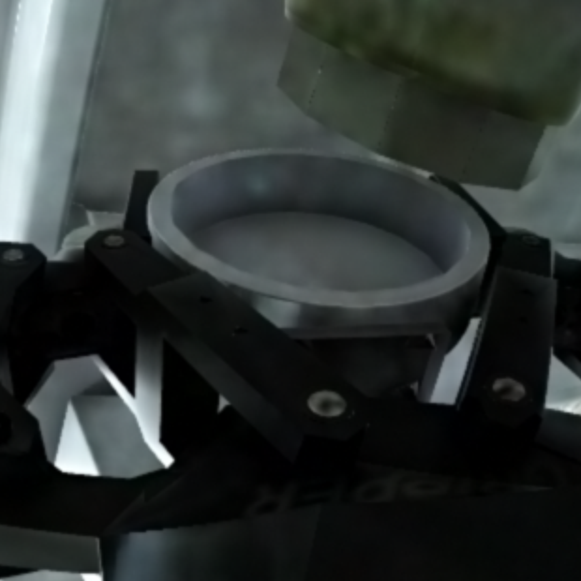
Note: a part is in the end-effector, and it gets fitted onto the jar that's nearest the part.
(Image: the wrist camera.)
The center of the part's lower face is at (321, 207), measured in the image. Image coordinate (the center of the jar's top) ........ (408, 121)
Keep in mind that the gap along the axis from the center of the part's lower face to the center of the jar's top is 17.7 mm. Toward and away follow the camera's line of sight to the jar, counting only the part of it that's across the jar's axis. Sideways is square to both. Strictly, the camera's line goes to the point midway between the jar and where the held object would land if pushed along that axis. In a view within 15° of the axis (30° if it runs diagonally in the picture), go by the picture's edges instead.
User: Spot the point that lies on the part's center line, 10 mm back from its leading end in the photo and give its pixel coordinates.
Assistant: (315, 248)
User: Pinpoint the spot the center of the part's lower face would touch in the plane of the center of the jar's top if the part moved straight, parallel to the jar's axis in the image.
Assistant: (349, 133)
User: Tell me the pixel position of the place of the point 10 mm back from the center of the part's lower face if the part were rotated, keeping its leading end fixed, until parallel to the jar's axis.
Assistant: (306, 246)
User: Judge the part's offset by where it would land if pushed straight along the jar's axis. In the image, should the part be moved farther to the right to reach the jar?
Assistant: Yes
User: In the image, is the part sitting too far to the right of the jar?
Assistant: No
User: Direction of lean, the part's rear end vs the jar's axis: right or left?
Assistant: Right
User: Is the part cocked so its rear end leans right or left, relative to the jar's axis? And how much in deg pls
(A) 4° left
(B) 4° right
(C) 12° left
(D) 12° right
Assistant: D
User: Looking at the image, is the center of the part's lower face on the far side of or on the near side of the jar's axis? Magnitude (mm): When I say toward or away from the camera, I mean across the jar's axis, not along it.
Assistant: Near side, 27 mm
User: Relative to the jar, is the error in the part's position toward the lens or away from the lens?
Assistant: Toward the lens
